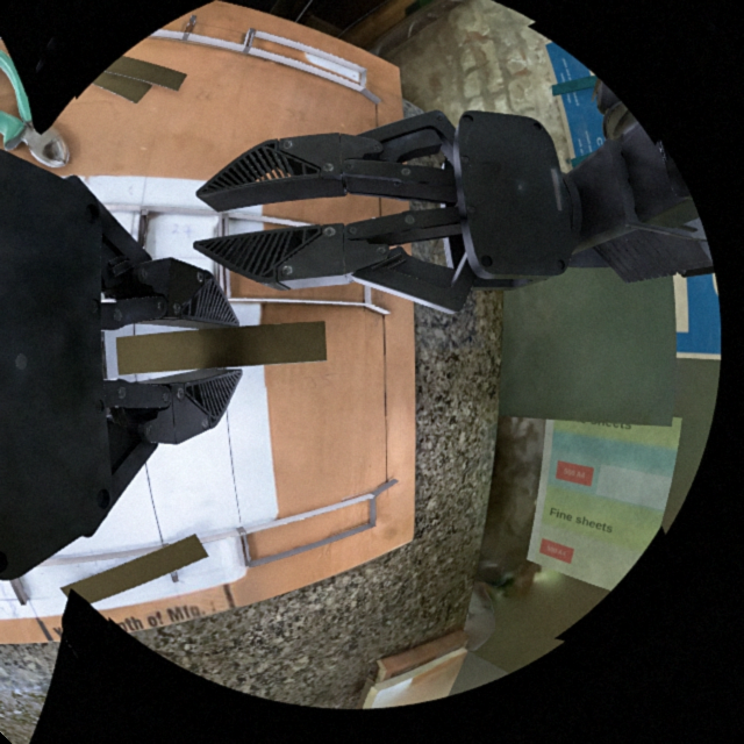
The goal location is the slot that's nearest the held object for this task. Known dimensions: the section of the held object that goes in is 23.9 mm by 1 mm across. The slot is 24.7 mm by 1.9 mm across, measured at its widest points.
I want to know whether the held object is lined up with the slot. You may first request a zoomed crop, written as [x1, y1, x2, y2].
[40, 270, 230, 460]
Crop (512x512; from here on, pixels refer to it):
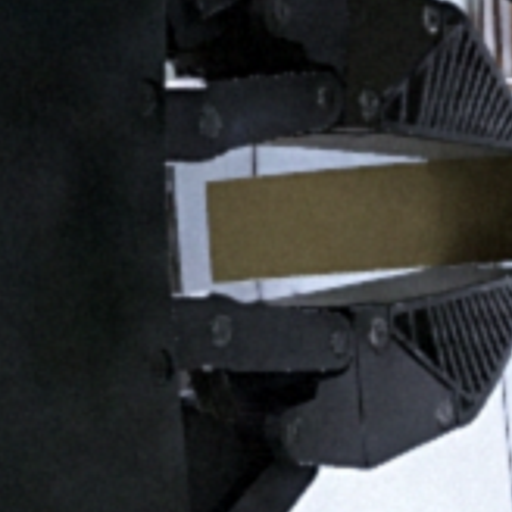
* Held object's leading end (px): [208, 233]
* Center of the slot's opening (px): [172, 245]
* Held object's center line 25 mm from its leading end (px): [300, 225]
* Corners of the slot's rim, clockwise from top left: [167, 190], [171, 190], [179, 299], [175, 300]
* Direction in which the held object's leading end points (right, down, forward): [-0.98, 0.07, -0.21]
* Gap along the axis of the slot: 7 mm
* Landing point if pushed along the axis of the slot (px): [183, 235]

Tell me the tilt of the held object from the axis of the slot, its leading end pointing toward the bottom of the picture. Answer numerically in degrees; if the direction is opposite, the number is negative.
0

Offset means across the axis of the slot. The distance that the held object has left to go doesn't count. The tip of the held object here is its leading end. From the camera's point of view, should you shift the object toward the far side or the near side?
The near side

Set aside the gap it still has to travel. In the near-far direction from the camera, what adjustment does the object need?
Move it nearer the camera.
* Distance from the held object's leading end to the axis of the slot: 6 mm
